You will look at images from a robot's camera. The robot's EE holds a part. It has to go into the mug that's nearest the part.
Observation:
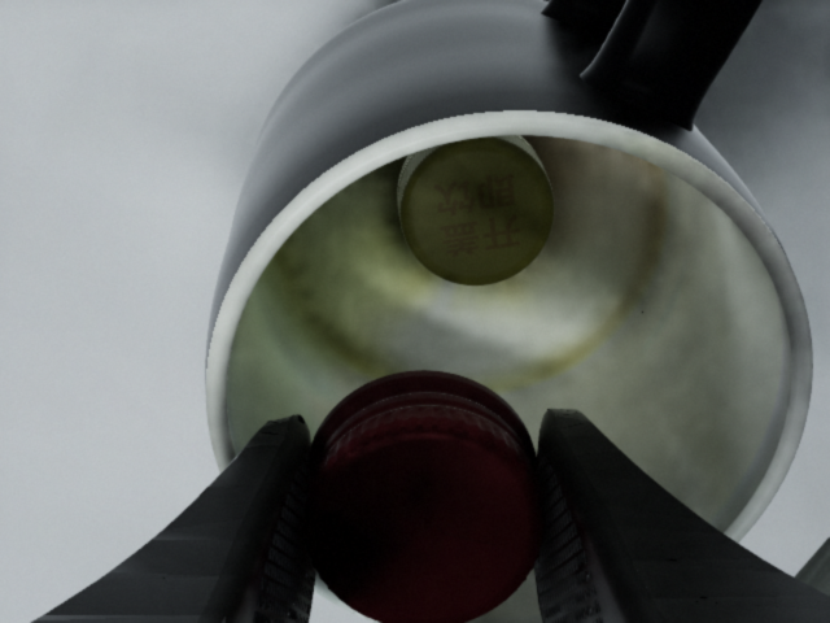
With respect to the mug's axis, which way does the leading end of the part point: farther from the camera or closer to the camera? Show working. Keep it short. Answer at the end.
If it were straight, the part would be seen about 35° from end-on
It's seen about 30° from end-on
Its tail end leans 35 - 30 = 5° closer to the camera, so its leading end points farther from the camera
So: farther
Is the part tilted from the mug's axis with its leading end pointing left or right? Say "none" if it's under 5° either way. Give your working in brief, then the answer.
Leading end at [421, 476]
10 mm back along its center line: [424, 517]
If it were straight, that would be at [423, 524]
The difference has a component of 1.7 px right
At about 8.17 px/mm, that's 1.7 / 8.17 = 0.2 mm
Its tail end leans asin(0.2 / 10) = 1° that way, so its leading end points left
So: none
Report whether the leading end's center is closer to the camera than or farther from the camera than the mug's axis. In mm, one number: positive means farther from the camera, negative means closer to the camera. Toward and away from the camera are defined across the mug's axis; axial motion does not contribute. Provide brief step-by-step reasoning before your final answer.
Leading end at [421, 476], mug at [510, 416]
Gap along the axis ≈ 3.8 mm
Pushed straight in, it lands at [421, 460]
Its miss has a component of 33.8 px farther from the camera
Scale that way ≈ 6.32 px/mm
Offset = 33.8 / 6.32 = 5.3 mm
So: 5.3
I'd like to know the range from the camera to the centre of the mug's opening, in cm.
12.4 cm
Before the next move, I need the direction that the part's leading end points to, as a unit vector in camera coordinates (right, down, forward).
[-0.02, -0.33, 0.94]
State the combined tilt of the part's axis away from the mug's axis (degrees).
5°
